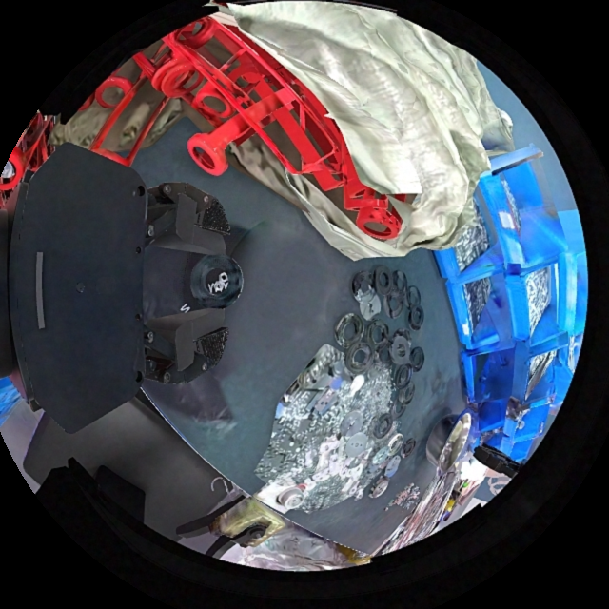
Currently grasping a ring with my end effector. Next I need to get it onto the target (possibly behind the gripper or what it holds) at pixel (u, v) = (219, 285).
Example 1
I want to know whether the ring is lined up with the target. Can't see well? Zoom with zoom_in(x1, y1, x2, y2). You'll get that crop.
zoom_in(170, 230, 270, 330)
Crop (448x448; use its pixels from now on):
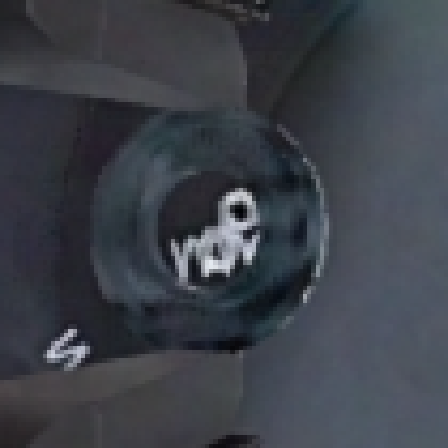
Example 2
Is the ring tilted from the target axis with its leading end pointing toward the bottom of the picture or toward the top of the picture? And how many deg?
6° up
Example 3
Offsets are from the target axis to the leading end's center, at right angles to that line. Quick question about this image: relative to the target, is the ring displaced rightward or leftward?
It's displaced leftward.
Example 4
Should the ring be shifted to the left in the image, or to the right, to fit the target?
It should be shifted to the right.
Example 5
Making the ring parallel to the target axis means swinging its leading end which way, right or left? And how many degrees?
27° left
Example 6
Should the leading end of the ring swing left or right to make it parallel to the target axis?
left
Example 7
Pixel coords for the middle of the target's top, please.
(219, 247)
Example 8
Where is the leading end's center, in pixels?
(210, 229)
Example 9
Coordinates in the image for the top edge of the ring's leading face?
(212, 107)
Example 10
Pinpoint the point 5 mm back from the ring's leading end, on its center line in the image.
(201, 229)
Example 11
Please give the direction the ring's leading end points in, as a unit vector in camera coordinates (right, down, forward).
[-0.04, -0.08, 1.00]
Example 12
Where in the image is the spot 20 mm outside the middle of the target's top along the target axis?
(232, 236)
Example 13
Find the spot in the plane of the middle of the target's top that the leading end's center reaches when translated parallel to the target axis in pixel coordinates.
(195, 243)
